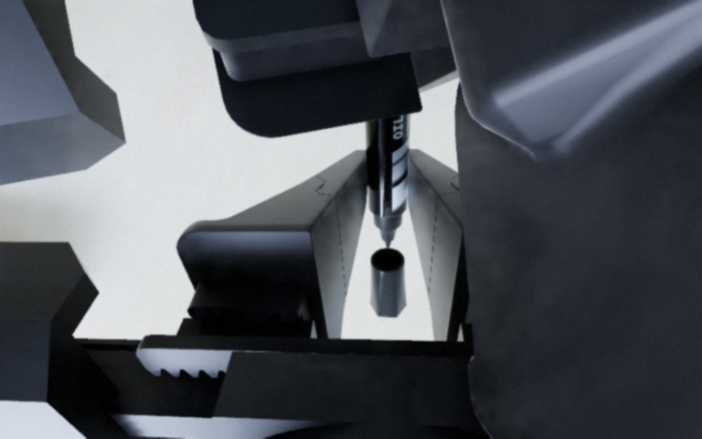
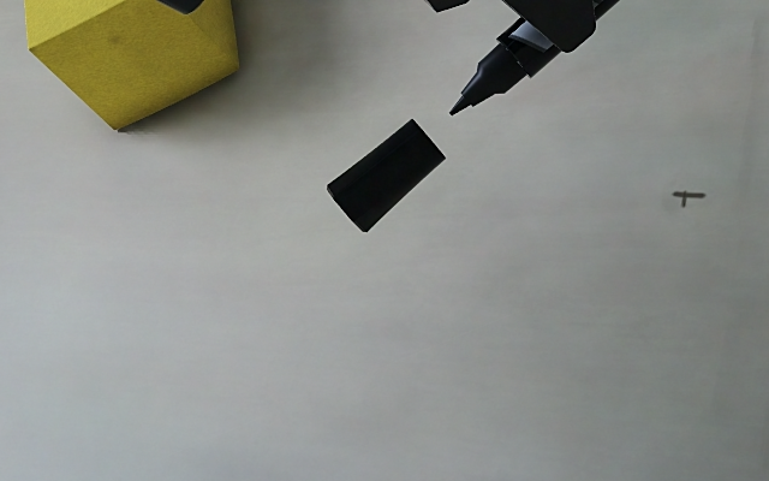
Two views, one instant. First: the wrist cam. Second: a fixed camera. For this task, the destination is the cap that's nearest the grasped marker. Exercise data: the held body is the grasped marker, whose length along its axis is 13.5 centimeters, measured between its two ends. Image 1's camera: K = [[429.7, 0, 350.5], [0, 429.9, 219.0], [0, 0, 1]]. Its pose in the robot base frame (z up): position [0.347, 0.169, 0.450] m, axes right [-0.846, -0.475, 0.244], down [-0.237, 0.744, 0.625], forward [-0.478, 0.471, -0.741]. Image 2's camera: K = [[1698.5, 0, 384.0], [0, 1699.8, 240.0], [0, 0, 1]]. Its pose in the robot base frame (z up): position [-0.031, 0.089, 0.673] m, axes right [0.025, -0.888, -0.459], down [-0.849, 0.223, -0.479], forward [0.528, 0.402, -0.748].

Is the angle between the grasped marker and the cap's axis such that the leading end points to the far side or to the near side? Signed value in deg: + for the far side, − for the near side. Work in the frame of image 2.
0.9
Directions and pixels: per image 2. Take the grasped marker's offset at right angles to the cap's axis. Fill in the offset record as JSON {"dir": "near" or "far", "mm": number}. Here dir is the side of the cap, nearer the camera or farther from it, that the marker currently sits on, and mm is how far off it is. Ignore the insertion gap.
{"dir": "near", "mm": 1}
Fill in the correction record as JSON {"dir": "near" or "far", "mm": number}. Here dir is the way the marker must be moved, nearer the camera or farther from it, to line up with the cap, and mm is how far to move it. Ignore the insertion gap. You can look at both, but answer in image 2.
{"dir": "far", "mm": 1}
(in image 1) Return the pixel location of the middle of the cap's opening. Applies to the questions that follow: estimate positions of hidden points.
[387, 259]
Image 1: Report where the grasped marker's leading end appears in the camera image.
[387, 247]
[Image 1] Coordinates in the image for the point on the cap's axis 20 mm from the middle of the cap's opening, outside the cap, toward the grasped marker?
[386, 224]
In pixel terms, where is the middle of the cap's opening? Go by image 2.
[429, 138]
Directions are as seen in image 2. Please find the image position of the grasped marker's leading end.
[450, 114]
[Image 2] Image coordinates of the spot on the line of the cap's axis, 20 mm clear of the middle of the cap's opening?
[484, 91]
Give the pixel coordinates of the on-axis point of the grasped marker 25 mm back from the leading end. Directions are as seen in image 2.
[518, 54]
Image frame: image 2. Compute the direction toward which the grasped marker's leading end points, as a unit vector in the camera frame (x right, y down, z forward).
[-0.75, 0.66, 0.06]
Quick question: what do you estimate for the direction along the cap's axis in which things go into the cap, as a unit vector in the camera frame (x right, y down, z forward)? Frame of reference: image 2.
[-0.76, 0.65, 0.04]
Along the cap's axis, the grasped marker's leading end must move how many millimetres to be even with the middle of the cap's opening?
9 mm
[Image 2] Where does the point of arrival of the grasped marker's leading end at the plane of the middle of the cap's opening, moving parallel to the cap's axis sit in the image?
[426, 134]
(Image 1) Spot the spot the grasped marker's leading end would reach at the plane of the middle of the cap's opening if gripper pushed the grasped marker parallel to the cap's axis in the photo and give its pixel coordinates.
[388, 262]
